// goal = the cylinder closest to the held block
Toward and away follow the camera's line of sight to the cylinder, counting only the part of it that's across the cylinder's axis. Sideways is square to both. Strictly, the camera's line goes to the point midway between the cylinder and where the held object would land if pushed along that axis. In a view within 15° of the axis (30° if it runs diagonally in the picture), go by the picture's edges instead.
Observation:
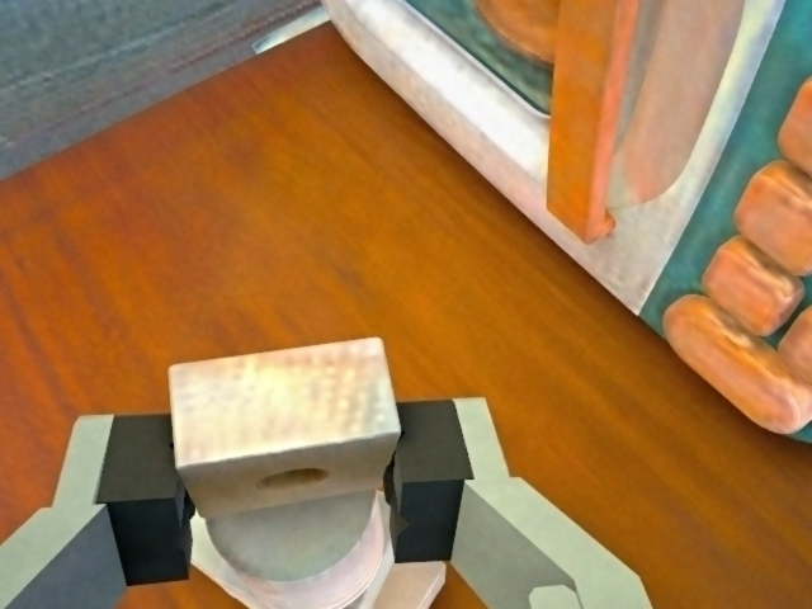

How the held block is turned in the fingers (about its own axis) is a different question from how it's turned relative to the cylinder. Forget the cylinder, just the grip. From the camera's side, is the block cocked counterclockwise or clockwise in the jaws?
counterclockwise

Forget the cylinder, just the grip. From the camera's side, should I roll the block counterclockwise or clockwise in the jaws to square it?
clockwise

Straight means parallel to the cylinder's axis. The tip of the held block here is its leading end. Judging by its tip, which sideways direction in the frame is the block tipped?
Left

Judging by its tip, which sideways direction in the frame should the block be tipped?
Right

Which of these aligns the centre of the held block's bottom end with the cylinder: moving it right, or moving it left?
left

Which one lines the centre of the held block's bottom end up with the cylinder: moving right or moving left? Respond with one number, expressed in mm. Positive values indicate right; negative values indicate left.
-1.9

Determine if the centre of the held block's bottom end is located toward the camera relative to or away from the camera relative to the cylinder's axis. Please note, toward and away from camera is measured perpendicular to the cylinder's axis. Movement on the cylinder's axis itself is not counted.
away

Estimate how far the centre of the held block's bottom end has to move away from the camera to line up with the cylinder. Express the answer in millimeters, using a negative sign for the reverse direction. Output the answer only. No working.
-3.6

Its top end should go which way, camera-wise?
Away from the camera.

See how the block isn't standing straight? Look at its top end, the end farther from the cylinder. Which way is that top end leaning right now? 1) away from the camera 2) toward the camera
2
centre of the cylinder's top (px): [289, 494]
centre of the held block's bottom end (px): [287, 460]
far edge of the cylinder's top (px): [257, 422]
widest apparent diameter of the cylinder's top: 179 px
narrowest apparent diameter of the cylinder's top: 163 px
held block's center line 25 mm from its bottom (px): [285, 408]
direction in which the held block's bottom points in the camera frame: [-0.12, 0.46, 0.88]
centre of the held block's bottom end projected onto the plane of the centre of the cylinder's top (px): [291, 470]
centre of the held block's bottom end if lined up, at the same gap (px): [284, 484]
